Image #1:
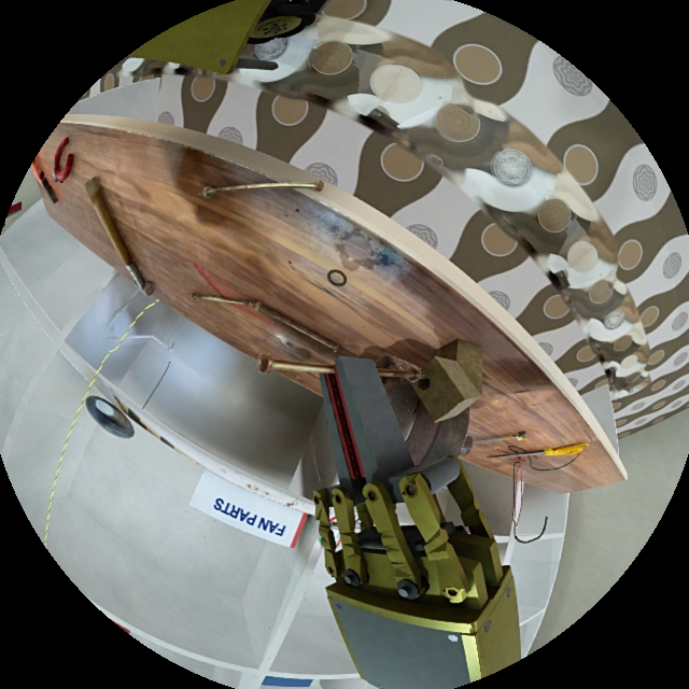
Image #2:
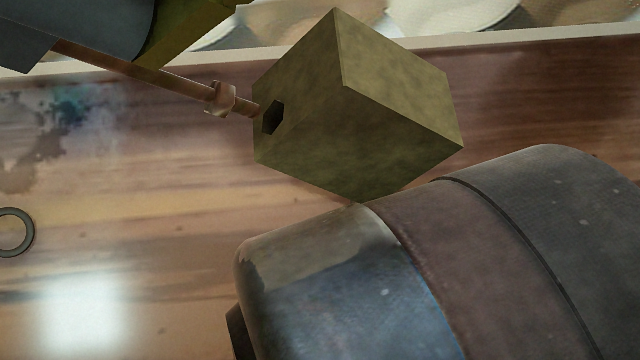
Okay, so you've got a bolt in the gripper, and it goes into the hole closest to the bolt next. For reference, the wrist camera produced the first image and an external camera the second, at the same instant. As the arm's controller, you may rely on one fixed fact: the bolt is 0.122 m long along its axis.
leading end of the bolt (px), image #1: [423, 374]
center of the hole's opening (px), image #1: [423, 383]
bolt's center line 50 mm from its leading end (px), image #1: [377, 372]
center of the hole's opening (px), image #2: [272, 117]
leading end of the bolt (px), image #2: [256, 112]
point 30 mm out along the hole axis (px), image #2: [179, 75]
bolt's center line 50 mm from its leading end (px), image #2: [86, 53]
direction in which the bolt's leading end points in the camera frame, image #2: [0.79, 0.23, 0.57]
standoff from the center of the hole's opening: 2 mm
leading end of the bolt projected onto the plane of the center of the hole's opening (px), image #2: [262, 114]
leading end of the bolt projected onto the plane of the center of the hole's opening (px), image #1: [424, 374]

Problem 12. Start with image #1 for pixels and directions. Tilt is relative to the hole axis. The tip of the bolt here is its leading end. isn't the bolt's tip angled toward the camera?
yes

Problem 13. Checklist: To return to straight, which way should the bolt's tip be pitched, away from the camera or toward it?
The tip should be pitched 5° away from the camera.

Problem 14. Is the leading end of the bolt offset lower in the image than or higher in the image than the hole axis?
higher

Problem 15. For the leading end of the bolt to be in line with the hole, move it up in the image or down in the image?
down

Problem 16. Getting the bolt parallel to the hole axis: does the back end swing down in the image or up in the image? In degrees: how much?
0 degrees

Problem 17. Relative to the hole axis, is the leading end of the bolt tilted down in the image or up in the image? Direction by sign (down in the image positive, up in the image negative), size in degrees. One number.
0
